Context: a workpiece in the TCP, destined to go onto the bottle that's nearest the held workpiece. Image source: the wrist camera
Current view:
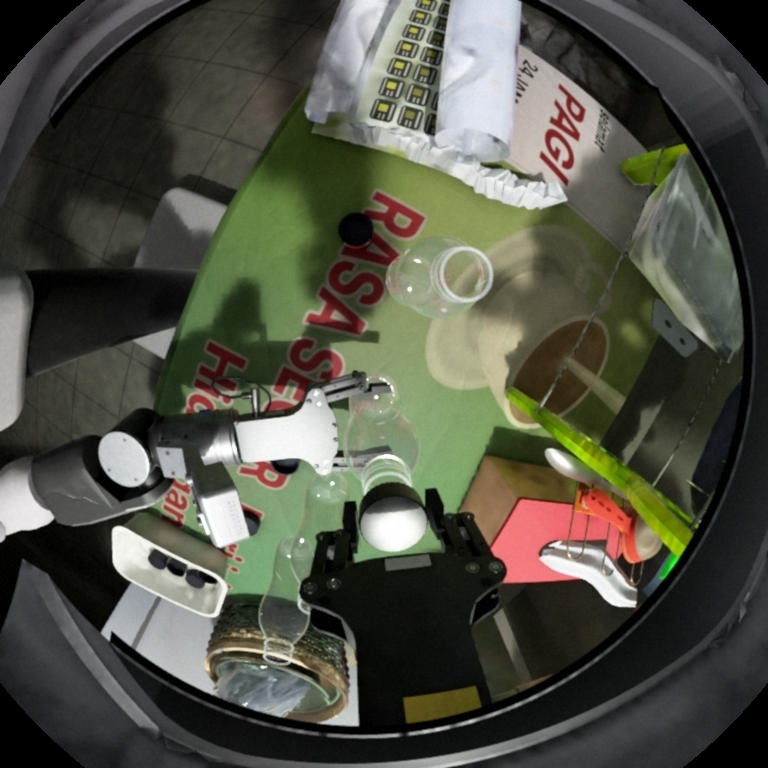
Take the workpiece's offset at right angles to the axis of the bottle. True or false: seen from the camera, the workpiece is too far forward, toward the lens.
True
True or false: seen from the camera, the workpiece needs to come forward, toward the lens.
False
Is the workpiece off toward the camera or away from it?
toward
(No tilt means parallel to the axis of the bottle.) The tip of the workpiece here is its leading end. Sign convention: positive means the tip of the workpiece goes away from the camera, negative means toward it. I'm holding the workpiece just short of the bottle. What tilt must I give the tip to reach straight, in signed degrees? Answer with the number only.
-8
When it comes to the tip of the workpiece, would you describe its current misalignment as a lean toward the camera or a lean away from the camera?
Away
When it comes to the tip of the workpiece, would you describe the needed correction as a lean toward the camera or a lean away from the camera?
Toward
